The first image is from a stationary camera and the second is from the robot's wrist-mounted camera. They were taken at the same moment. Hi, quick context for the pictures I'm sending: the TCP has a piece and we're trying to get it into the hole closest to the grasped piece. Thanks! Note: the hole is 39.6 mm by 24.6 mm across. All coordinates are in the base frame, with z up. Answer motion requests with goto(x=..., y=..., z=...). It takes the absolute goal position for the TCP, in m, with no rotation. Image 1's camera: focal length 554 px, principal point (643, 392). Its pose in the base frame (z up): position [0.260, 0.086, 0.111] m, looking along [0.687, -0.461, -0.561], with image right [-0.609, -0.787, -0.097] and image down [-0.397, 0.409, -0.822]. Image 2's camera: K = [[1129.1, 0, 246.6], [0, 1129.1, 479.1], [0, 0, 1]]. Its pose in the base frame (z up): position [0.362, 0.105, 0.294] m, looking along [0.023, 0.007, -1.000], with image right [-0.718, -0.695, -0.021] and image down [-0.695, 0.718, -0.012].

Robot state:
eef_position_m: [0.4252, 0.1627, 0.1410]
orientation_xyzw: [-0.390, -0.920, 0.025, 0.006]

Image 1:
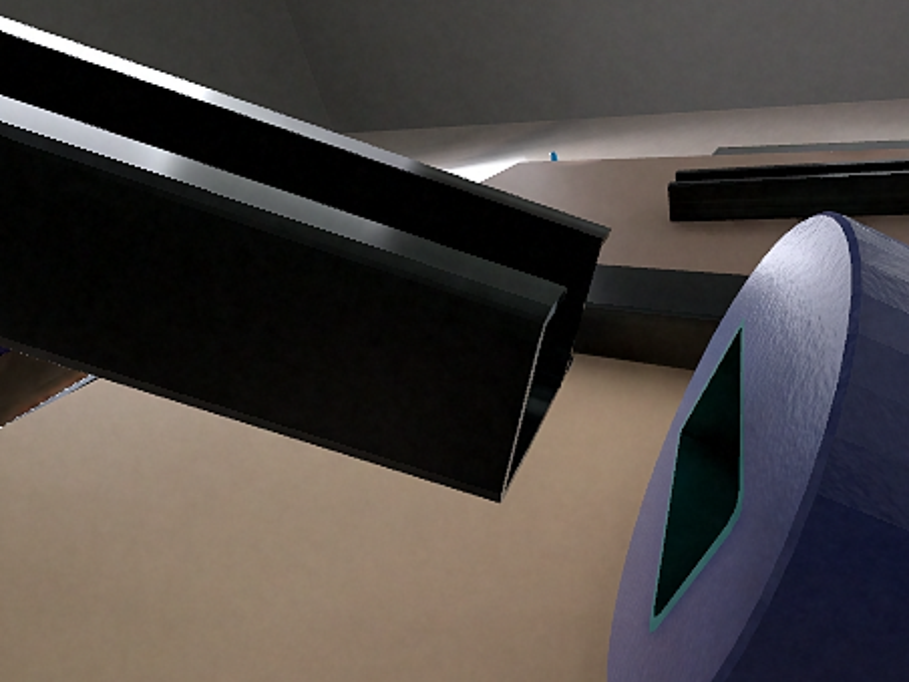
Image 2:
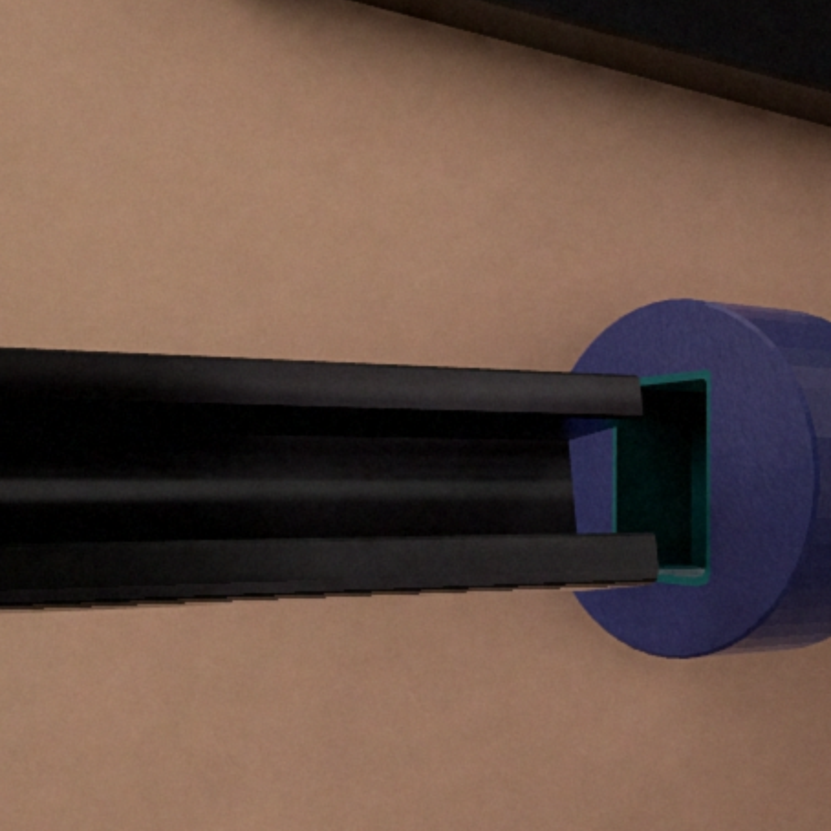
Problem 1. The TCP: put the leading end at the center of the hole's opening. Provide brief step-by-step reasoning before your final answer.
Now at [0.4252, 0.1627, 0.1410]
Move by [-0.0107, -0.0128, -0.0199]
x: 0.4252 - 0.0107 = 0.4145
y: 0.1627 - 0.0128 = 0.1499
z: 0.1410 - 0.0199 = 0.1211
Final answer: goto(x=0.4145, y=0.1499, z=0.1211)
